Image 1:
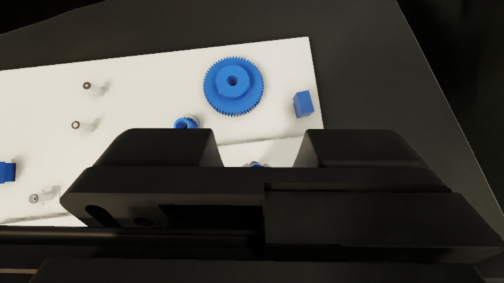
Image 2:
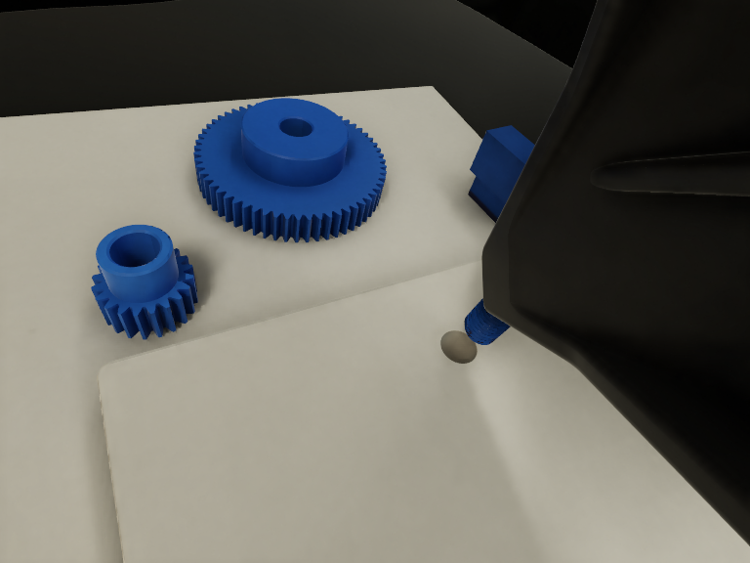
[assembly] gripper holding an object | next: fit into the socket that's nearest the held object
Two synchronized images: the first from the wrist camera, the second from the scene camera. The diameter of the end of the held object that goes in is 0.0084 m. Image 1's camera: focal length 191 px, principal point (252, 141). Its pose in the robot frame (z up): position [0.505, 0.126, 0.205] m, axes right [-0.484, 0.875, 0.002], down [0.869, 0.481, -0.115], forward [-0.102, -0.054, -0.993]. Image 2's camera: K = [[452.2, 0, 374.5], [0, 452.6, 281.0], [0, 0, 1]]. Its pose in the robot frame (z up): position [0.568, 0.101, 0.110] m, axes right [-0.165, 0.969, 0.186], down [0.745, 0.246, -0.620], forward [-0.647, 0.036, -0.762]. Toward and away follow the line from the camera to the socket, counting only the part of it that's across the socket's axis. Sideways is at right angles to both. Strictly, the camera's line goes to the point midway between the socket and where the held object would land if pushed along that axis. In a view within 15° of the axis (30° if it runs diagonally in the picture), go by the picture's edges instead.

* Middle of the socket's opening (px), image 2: (459, 346)
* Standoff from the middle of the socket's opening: 8 mm
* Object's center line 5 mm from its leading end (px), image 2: (489, 319)
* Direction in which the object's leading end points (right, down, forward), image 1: [0.03, -0.05, 1.00]
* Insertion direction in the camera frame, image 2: [-0.19, 0.62, 0.76]
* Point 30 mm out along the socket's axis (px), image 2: (510, 266)
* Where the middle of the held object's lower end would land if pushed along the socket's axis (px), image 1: (256, 166)
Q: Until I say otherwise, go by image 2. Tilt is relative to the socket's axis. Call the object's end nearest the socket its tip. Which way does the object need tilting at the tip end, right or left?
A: Right
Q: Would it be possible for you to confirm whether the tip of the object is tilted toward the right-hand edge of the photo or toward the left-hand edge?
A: It is tilted toward the left-hand edge.
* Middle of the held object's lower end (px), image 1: (256, 166)
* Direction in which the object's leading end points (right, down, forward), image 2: [-0.21, 0.48, 0.85]
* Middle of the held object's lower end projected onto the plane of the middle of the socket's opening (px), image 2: (467, 347)
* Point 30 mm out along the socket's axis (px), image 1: (254, 166)
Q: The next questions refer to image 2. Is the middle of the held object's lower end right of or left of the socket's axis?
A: Right
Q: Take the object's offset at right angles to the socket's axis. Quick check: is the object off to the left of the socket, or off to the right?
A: It's off to the right.
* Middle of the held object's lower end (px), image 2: (480, 328)
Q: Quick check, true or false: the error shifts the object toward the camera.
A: False
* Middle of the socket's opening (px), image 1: (254, 165)
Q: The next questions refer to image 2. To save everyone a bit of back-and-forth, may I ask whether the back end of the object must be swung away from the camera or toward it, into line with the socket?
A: Away
